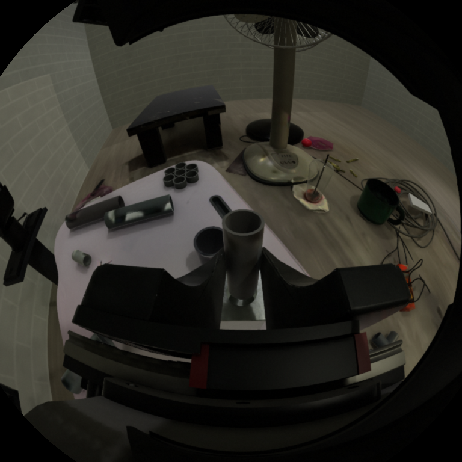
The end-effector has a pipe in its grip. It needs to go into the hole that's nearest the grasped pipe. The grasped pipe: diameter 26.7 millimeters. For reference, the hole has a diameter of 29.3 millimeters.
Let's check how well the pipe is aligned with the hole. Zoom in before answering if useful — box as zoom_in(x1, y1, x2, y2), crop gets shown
zoom_in(180, 190, 310, 320)
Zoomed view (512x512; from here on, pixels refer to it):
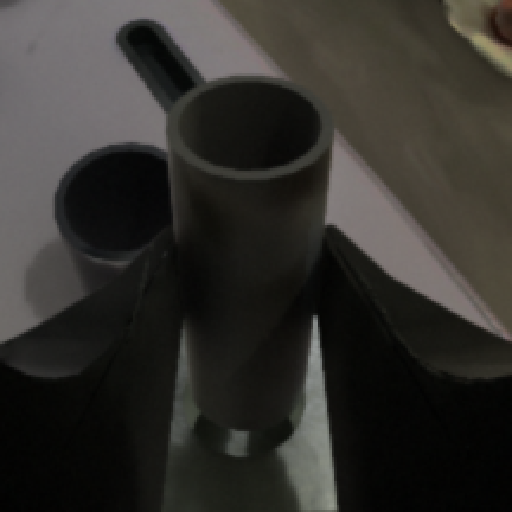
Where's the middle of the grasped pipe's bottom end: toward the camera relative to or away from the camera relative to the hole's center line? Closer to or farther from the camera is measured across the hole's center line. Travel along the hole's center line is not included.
away
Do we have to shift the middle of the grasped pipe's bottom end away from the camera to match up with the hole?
no
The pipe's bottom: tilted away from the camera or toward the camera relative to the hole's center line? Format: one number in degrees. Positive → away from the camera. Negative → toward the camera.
-11.2
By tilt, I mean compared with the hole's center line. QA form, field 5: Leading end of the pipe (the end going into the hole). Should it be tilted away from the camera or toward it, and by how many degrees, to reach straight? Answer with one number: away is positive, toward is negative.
11.2°
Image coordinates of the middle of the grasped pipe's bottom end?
[247, 381]
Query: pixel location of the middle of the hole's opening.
[244, 398]
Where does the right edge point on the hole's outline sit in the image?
[305, 399]
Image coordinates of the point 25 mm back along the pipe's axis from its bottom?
[248, 317]
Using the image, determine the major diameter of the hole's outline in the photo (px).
123 px
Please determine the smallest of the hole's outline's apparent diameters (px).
113 px
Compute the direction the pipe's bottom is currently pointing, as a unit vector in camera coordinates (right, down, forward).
[0.04, 0.75, 0.66]
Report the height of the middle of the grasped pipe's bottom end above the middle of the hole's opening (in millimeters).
7.5 mm
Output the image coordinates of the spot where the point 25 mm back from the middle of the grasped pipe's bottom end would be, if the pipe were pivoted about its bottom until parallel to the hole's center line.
[248, 337]
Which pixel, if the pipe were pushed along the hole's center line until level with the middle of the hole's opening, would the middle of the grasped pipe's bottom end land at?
[246, 392]
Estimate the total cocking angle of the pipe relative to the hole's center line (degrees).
11.2°
